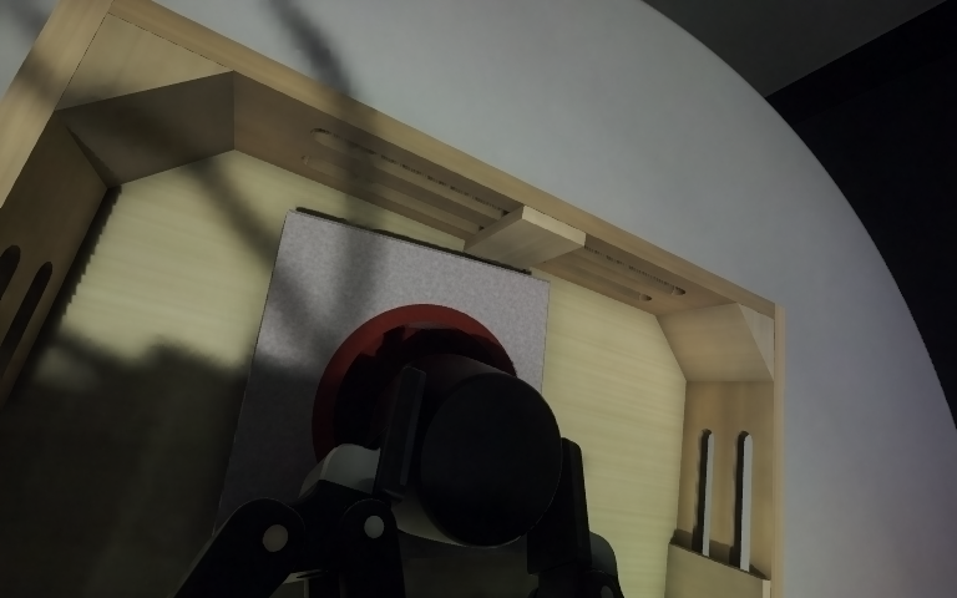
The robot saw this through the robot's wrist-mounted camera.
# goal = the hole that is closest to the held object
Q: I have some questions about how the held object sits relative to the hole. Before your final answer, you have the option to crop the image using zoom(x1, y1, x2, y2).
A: zoom(200, 108, 690, 598)
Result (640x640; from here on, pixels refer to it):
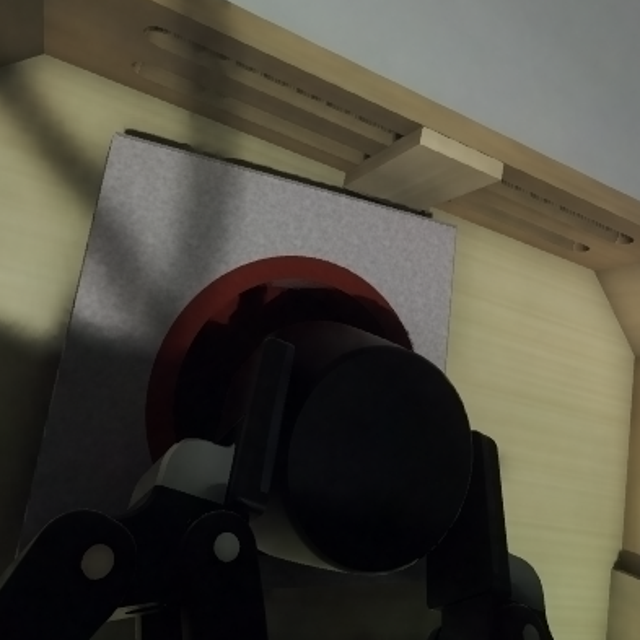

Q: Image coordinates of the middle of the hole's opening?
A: [298, 399]

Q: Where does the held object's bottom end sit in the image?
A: [318, 435]

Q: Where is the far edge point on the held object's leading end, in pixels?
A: [413, 457]

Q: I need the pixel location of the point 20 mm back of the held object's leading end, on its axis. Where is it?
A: [350, 445]

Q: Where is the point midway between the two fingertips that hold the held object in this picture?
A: [369, 394]

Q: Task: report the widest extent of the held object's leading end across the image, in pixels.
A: 241

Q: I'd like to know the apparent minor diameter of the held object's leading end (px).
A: 209

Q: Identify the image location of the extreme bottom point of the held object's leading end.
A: [288, 558]

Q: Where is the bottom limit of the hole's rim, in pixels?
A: [265, 528]

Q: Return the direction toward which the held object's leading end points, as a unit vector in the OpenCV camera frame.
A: [-0.45, 0.15, 0.88]

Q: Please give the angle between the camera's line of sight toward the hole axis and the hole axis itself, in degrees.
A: 22

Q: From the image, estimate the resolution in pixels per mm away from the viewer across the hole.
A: 3.4

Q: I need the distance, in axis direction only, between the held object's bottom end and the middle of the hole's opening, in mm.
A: 2

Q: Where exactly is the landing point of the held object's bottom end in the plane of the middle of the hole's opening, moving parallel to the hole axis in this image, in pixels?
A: [316, 434]

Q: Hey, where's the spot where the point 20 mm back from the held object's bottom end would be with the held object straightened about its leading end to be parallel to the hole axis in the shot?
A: [352, 445]

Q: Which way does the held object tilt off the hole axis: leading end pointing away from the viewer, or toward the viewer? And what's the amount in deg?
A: 1° away

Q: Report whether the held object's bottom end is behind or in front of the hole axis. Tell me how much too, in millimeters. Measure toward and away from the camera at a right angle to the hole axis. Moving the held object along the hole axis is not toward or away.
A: 8 mm behind

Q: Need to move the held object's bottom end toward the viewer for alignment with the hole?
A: yes

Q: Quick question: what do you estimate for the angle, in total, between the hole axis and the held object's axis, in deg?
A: 1
